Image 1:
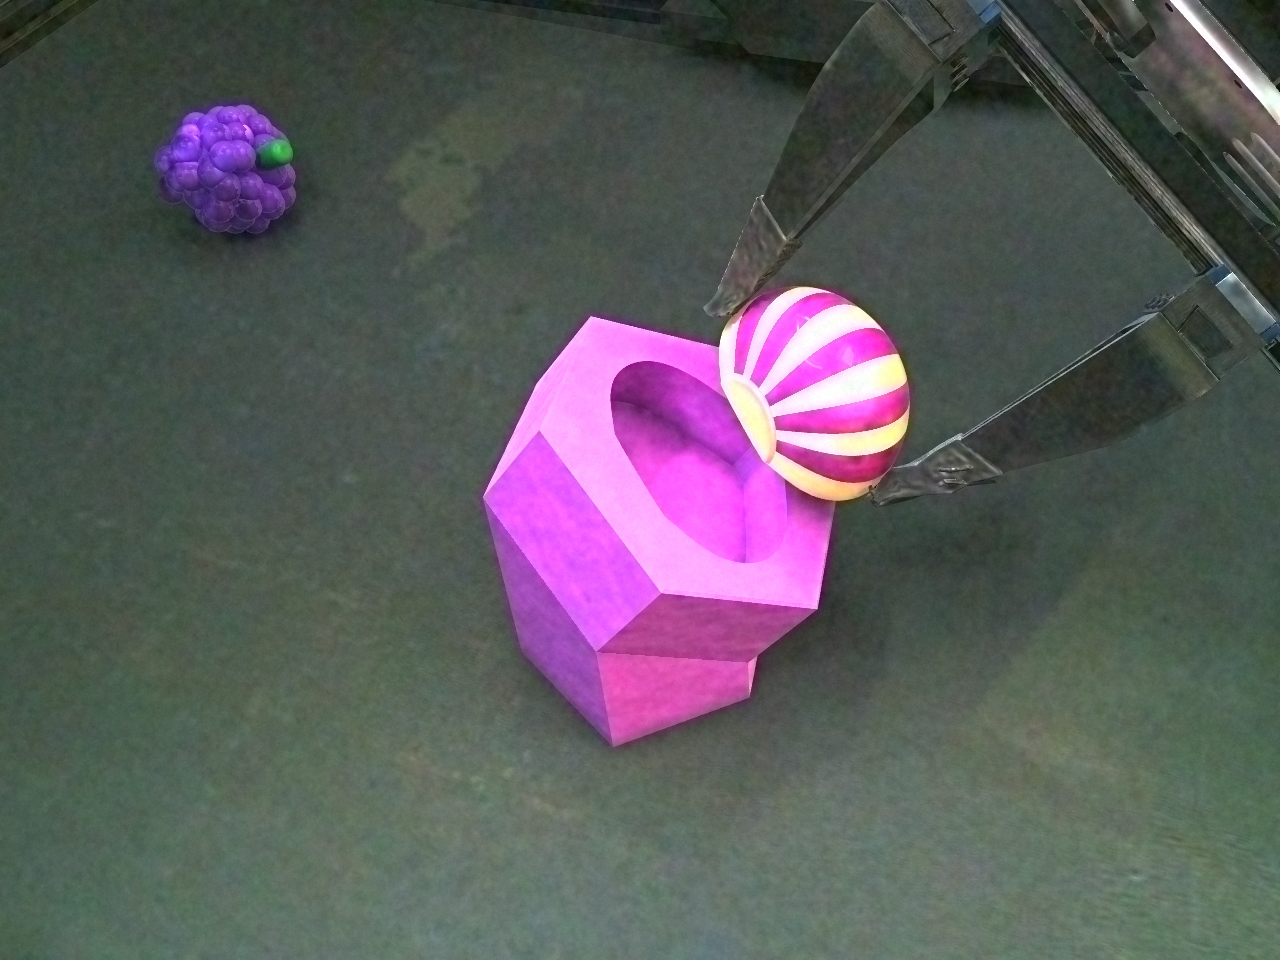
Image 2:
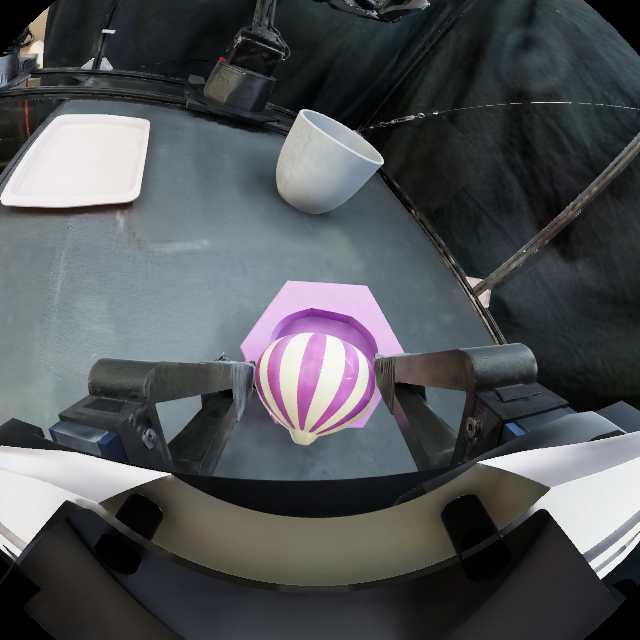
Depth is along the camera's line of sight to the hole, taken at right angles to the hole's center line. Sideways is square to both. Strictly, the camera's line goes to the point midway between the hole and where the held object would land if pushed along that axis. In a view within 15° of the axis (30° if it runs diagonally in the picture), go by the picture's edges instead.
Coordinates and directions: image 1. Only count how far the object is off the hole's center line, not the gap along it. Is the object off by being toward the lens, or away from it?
Away from the lens, 18.4 mm.
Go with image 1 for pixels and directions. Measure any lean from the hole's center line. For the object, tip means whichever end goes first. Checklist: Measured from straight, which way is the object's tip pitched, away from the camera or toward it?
The tip is pitched 17° away from the camera.
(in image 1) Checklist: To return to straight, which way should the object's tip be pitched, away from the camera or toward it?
The tip should be pitched 17° toward the camera.
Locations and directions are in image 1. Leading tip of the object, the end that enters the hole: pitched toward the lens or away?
Away
